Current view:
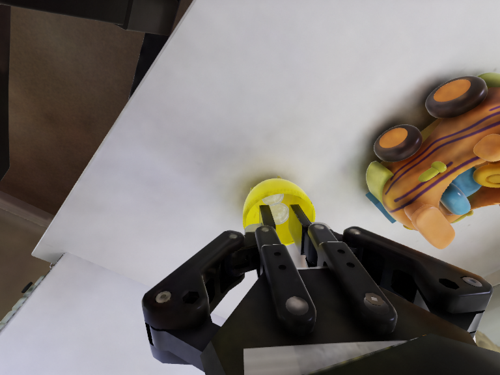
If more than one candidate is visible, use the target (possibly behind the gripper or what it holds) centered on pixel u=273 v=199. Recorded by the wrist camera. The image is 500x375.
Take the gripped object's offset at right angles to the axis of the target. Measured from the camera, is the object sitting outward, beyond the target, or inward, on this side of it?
Inward
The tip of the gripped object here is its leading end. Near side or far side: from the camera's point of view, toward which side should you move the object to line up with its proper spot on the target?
Far side
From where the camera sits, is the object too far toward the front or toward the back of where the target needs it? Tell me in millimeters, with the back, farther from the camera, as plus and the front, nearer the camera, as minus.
-1.6 mm
